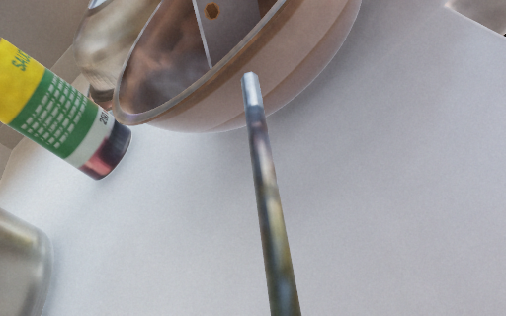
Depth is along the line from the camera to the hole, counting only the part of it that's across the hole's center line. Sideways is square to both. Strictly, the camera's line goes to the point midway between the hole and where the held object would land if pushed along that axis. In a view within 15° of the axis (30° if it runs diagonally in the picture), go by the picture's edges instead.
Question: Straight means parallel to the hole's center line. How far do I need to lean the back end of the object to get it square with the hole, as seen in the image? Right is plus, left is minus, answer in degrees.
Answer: 8°
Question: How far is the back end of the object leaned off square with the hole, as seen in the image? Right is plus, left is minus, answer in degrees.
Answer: -8°
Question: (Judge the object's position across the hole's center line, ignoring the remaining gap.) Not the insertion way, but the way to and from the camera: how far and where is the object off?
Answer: 3.9 mm too close to the camera
